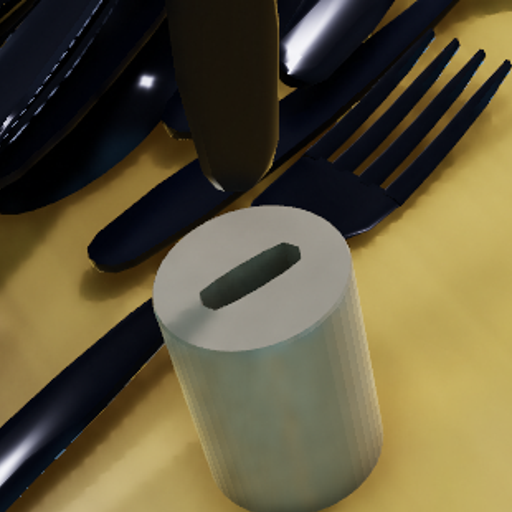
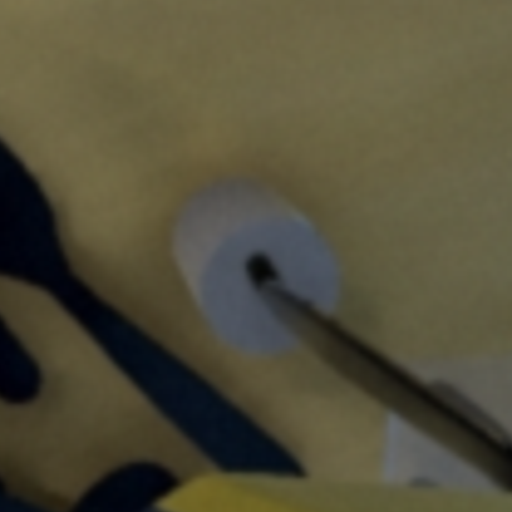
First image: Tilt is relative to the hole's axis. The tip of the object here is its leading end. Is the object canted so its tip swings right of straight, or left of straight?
Left
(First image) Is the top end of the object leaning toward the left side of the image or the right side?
Right side
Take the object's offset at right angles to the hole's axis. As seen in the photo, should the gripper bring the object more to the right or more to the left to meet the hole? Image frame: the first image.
It should bring it more to the left.
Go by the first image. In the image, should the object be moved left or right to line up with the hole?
Left
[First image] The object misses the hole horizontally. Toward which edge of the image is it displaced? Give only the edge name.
right
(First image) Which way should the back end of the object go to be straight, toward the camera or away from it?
Away from the camera, by 6°.
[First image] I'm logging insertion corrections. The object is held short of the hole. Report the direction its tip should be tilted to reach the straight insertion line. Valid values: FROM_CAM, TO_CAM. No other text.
TO_CAM
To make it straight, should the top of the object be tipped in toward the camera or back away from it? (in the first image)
It should be tipped 6 degrees back away from the camera.
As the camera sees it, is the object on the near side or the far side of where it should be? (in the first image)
the far side
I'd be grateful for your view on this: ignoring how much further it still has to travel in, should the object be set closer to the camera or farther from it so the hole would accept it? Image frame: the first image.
closer
